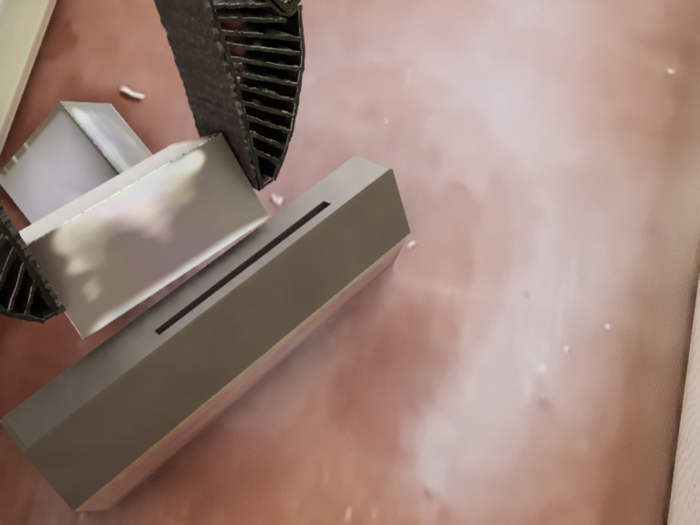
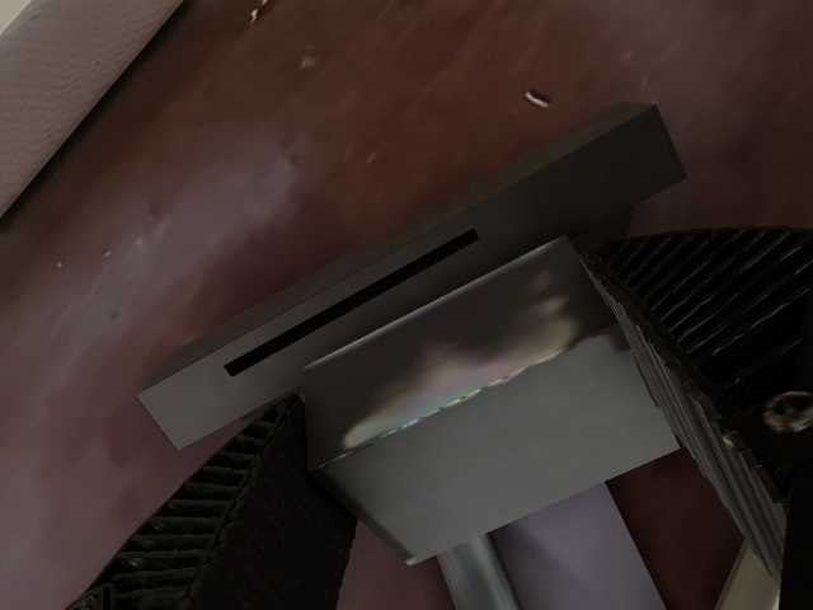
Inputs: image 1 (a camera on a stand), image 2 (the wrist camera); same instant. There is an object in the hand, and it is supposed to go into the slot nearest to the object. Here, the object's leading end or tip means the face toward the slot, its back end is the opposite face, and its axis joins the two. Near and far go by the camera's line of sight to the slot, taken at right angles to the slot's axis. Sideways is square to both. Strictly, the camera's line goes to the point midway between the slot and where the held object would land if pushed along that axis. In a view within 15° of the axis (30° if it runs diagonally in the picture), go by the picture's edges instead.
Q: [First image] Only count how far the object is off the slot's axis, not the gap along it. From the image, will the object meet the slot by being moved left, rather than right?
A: No

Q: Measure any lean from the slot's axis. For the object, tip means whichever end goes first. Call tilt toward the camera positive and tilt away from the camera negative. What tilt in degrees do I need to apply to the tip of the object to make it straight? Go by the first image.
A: -21°

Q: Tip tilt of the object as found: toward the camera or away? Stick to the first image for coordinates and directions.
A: As found, the tip is tilted 21° toward the camera.

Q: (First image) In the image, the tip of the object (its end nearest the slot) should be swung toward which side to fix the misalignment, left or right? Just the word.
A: left

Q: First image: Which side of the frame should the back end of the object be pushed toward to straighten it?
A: Right

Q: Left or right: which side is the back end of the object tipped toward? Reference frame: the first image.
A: Left
